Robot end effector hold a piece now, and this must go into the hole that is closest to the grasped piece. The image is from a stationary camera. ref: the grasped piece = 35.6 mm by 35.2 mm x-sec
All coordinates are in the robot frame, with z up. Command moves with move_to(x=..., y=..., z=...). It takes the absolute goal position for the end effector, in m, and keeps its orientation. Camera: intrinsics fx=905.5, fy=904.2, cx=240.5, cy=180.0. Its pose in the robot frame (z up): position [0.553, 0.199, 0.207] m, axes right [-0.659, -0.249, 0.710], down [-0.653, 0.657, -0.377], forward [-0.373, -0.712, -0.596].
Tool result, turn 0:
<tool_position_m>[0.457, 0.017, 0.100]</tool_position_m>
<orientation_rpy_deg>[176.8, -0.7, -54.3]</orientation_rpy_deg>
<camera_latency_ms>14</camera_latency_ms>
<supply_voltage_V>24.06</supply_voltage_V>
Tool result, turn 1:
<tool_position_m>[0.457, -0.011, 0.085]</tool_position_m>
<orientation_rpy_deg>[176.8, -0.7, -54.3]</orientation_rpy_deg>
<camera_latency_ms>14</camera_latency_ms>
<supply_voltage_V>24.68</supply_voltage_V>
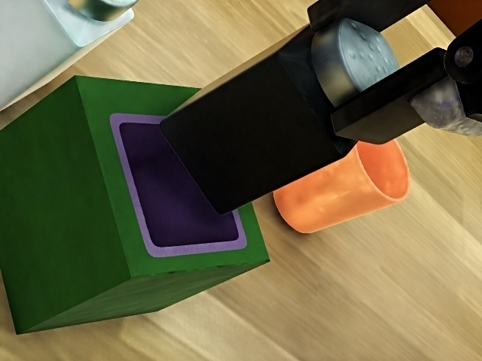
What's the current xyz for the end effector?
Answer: [0.457, -0.011, 0.085]

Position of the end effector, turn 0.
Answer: [0.457, 0.017, 0.100]

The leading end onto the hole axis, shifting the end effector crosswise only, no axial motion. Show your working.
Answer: Now at [0.457, -0.011, 0.085]
Move by [0.003, 0.016, 0.000]
x: 0.457 + 0.003 = 0.460
y: -0.011 + 0.016 = 0.005
z: 0.085 + 0.000 = 0.085
=> move_to(x=0.460, y=0.005, z=0.085)
